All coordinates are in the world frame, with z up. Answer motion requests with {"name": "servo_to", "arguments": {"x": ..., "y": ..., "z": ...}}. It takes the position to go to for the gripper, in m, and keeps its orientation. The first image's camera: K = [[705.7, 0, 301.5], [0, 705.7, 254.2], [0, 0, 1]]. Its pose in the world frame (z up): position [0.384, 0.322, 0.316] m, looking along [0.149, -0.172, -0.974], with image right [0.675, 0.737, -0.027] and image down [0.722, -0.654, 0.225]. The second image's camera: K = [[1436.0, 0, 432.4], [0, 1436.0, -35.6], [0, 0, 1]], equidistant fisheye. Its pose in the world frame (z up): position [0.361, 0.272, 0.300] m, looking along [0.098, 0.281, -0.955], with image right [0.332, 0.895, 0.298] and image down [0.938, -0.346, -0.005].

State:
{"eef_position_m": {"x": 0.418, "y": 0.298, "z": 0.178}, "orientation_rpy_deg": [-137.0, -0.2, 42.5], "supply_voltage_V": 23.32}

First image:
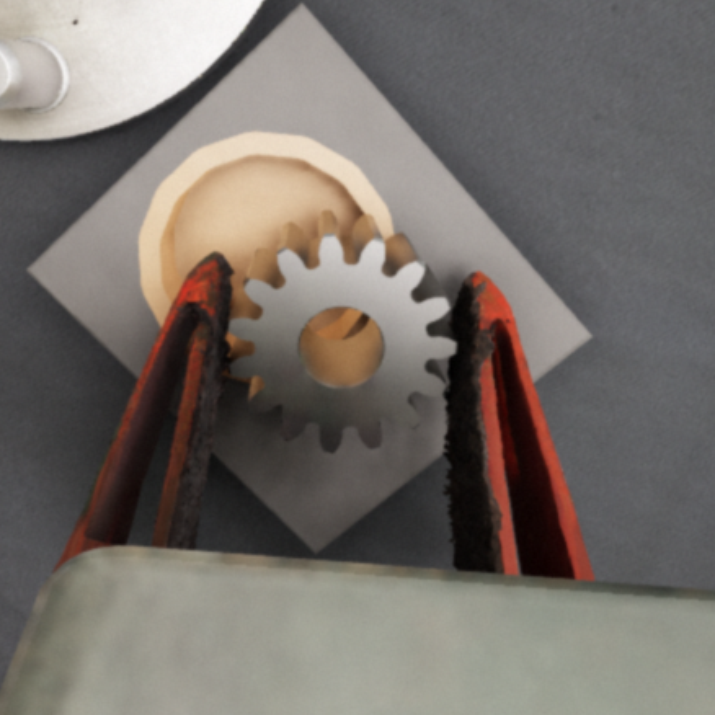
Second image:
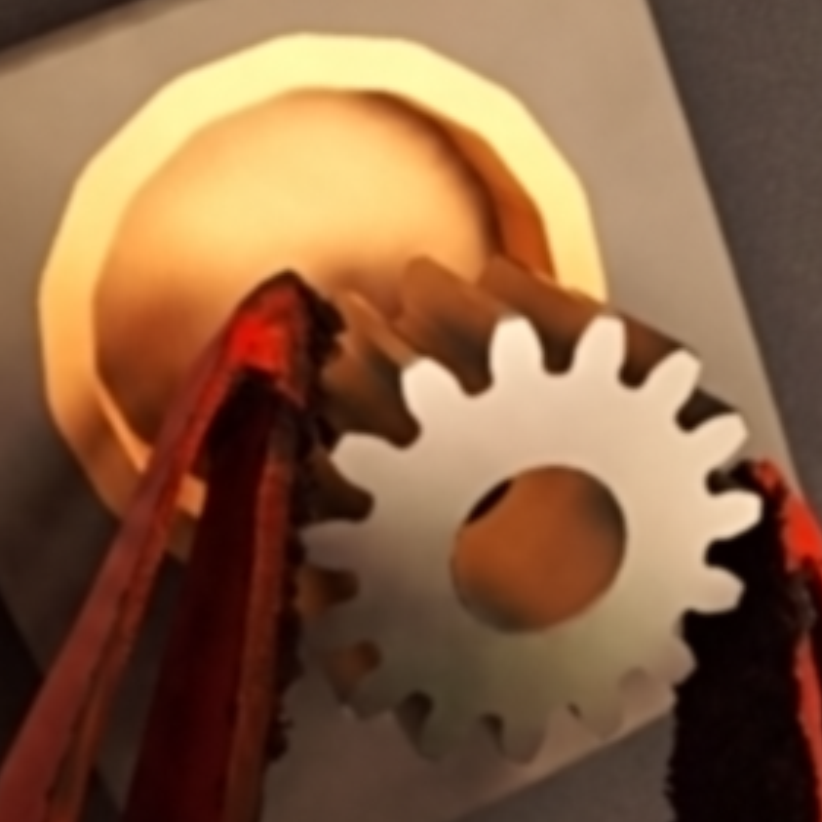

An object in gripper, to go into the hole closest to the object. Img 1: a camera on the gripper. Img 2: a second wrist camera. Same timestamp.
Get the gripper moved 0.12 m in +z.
{"name": "servo_to", "arguments": {"x": 0.418, "y": 0.298, "z": 0.298}}
